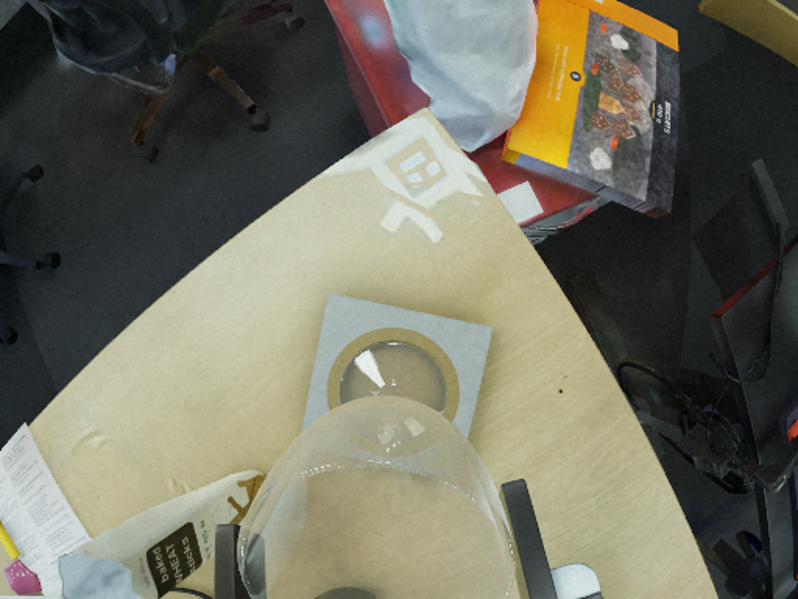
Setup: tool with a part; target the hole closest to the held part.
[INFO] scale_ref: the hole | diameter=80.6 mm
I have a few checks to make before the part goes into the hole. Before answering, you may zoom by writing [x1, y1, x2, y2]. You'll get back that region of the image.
[180, 140, 620, 580]
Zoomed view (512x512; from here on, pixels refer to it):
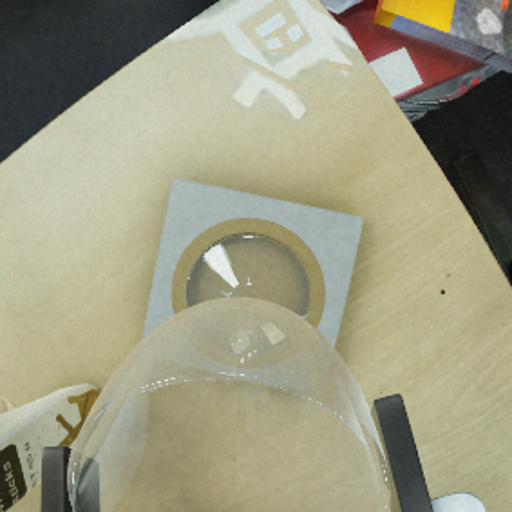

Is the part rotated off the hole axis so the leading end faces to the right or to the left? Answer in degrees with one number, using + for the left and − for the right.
1

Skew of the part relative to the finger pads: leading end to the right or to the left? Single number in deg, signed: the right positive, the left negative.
0

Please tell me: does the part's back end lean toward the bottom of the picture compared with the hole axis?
Yes

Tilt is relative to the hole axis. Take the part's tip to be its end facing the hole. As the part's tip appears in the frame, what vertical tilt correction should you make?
Tip tilted down
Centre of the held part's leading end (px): (247, 296)
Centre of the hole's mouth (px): (247, 295)
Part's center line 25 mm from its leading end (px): (246, 307)
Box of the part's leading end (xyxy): [185, 234, 310, 354]
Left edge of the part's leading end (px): (185, 295)
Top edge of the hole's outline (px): (247, 232)
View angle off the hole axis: 11°
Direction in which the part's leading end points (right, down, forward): [0.01, -0.03, 1.00]
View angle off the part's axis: 15°

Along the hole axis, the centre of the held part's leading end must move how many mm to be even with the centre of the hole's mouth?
Unclear when looking along the axis: about 0 to 17 mm. A look from the side would help.
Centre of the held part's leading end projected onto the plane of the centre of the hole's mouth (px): (248, 295)
